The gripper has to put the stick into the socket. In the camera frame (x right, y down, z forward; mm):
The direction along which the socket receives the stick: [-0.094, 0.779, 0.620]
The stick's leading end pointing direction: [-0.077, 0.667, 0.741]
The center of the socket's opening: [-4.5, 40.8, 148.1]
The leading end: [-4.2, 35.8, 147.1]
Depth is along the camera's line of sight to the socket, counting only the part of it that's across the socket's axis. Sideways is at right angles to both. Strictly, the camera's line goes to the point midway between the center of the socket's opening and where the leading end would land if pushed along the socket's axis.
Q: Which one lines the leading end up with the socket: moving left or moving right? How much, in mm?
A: 0.4 mm right

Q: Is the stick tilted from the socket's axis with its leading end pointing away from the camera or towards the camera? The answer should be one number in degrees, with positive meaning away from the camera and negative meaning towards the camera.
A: 9

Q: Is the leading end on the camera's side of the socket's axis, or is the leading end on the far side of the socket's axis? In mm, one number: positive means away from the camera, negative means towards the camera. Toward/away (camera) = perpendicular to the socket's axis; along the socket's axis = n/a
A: 2.4
